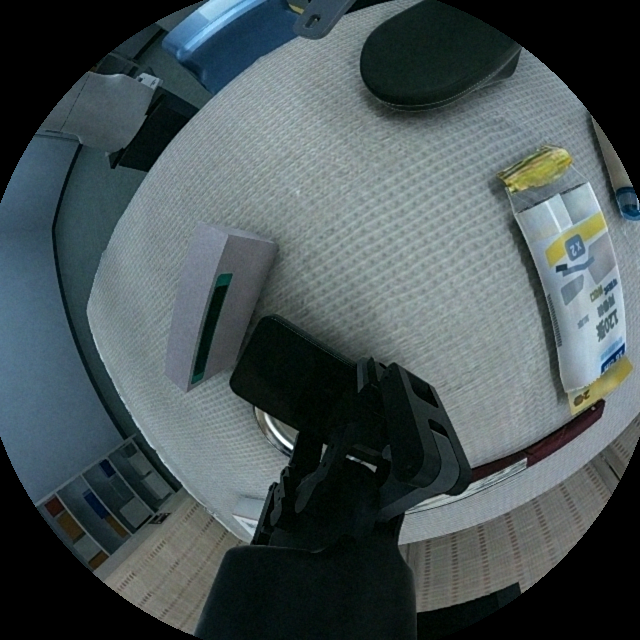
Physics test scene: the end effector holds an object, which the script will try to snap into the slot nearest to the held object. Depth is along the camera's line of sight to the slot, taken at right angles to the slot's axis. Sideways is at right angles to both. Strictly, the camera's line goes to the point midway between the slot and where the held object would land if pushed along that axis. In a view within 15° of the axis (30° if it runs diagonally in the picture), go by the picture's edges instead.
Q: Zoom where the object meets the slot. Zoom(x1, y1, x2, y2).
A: zoom(100, 190, 460, 550)
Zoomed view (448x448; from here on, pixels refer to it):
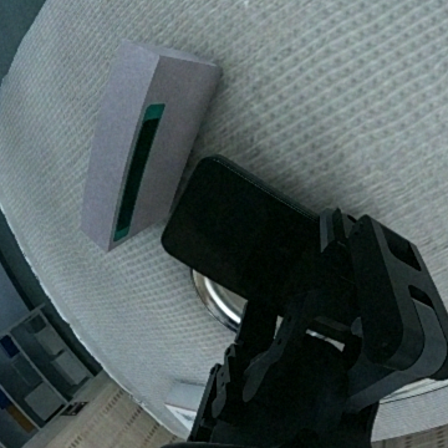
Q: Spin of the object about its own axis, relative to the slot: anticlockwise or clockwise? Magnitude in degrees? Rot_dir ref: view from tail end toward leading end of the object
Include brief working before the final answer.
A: Across its leading end, its midline runs from (160, 238) to (202, 155)
Matched to the slot, that would run from (160, 239) to (202, 155)
So it's rolled about 1° anticlockwise
Answer: Anticlockwise, 1°
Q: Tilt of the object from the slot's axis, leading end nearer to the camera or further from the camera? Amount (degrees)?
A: Nearer, 13°
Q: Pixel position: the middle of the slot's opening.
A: (134, 179)
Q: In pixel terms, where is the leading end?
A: (178, 201)
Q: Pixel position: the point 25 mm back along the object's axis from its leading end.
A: (215, 224)
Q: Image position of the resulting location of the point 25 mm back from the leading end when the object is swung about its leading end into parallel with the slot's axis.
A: (214, 224)
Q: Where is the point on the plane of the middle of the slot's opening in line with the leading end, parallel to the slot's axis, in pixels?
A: (137, 172)
